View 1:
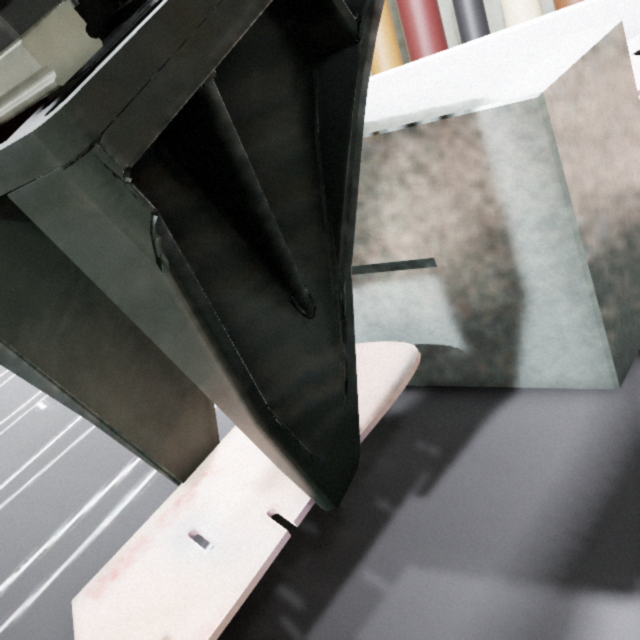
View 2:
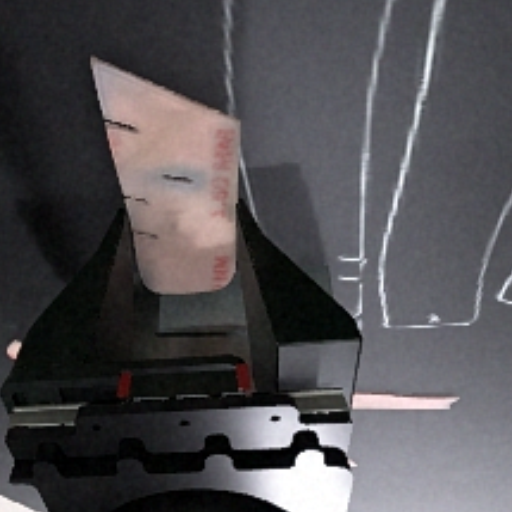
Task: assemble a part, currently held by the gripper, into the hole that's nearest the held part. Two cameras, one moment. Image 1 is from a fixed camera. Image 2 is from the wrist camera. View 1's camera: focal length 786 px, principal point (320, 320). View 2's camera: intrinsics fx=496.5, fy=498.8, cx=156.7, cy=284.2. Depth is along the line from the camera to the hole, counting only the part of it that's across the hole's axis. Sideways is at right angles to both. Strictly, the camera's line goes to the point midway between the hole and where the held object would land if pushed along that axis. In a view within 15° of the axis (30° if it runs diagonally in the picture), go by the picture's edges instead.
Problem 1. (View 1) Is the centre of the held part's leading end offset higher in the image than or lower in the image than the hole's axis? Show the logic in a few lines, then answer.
Leading end at (365, 345), hole at (362, 269)
Gap along the axis ≈ 12.8 mm
Pushed straight in, it lands at (390, 318)
Its miss has a component of 54.2 px toward the bottom of the picture
Scale that way ≈ 3.98 px/mm
Offset = 54.2 / 3.98 = 13.6 mm
Answer: lower

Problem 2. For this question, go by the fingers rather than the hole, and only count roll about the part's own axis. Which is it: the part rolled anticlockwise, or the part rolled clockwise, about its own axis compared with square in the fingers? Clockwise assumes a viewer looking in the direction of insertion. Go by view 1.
clockwise

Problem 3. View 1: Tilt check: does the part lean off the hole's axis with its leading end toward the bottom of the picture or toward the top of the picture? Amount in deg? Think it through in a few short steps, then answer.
Leading end at (365, 345)
50 mm back along its center line: (250, 494)
If it were straight, that would be at (239, 478)
The difference has a component of 18.9 px toward the bottom of the picture
At about 4.99 px/mm, that's 18.9 / 4.99 = 3.8 mm
Its tail end leans asin(3.8 / 50) = 4° that way, so its leading end points toward the top of the picture
Answer: up, 4°

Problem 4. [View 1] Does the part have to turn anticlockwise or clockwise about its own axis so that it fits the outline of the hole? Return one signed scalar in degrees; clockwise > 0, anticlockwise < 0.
+4
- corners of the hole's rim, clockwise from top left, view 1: (297, 271), (434, 257), (437, 266), (300, 279)
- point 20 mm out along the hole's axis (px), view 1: (319, 309)
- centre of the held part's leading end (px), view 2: (192, 291)
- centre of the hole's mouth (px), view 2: (200, 334)
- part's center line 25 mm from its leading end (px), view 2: (184, 253)
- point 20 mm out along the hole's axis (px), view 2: (195, 310)
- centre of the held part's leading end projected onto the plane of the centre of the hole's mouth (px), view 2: (195, 307)
